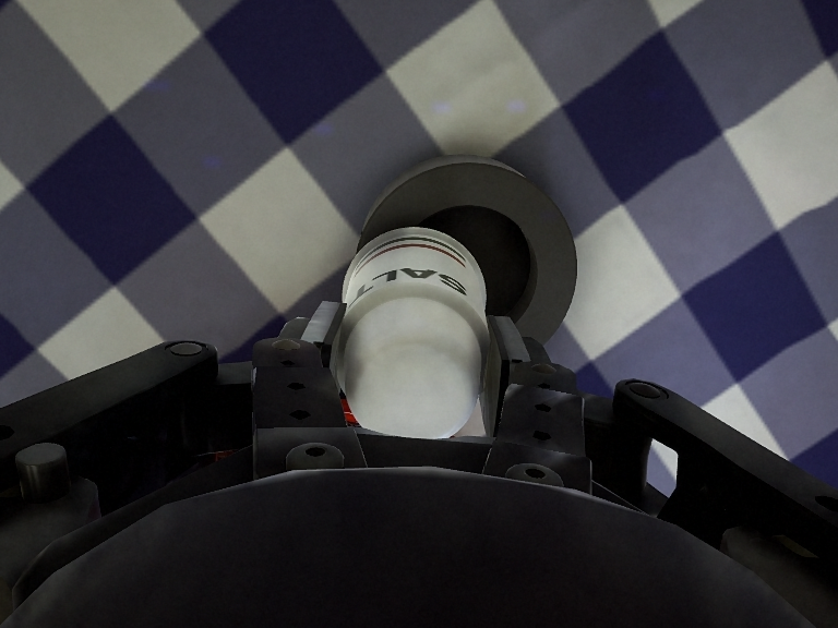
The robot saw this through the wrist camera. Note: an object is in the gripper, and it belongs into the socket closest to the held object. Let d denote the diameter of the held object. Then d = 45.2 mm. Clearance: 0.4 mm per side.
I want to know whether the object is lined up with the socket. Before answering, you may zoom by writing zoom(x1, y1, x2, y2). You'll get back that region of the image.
zoom(220, 40, 590, 410)
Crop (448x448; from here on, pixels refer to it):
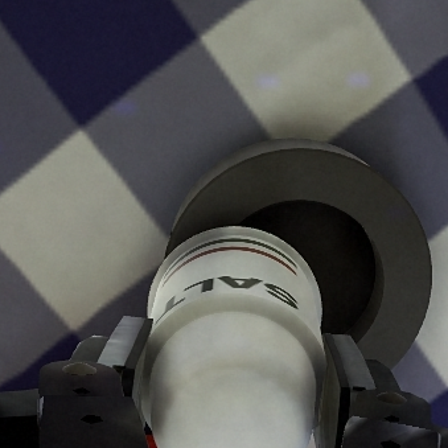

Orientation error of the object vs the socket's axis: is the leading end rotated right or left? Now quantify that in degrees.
1 degree right

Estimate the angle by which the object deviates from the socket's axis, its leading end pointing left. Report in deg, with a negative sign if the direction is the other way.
-1
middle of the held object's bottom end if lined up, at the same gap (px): (298, 290)
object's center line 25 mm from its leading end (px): (233, 342)

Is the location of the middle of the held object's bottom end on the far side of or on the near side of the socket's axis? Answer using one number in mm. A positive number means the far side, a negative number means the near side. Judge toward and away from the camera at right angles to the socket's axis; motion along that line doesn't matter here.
2.1

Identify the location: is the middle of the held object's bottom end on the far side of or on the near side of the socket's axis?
far side
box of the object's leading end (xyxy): [149, 225, 320, 389]
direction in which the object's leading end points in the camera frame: [0.00, -0.32, 0.95]
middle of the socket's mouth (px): (297, 286)
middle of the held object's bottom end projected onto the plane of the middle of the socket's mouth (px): (234, 306)
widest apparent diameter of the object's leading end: 172 px
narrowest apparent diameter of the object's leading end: 163 px
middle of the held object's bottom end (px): (234, 310)
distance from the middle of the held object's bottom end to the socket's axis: 17.6 mm
